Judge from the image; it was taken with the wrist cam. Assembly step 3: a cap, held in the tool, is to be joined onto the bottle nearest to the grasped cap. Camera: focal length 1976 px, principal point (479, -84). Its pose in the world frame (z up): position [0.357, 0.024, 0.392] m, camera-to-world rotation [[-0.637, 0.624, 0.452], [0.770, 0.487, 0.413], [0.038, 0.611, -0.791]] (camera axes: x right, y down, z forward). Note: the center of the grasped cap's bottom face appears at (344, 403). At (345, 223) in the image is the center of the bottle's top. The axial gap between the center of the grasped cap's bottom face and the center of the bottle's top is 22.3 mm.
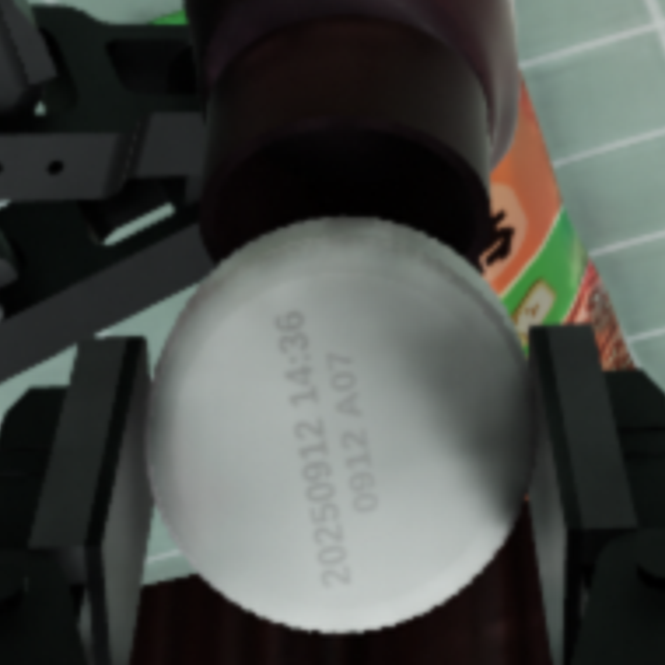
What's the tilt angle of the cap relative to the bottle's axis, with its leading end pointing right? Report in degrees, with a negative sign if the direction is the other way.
1.0
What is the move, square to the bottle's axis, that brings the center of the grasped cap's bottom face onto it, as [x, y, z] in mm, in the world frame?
[-4.0, -3.3, 0.0]
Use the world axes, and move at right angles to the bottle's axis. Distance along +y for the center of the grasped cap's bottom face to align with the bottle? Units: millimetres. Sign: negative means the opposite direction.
-3.3
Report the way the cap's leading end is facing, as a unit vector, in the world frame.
[0.49, 0.38, -0.78]
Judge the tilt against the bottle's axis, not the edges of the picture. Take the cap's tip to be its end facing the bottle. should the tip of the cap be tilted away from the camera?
no
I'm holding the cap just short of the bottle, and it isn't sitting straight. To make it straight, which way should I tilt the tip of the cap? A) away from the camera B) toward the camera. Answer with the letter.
B
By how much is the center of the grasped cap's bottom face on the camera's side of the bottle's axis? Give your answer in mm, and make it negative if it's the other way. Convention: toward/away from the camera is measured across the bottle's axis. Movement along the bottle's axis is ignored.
-5.2
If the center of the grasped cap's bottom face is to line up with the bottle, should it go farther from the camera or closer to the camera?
Closer
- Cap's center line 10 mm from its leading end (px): (342, 425)
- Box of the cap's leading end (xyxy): [155, 215, 531, 591]
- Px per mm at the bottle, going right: 8.5
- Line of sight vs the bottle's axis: 46.5°
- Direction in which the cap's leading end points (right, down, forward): [-0.05, 0.02, 1.00]
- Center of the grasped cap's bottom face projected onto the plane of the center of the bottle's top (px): (347, 253)
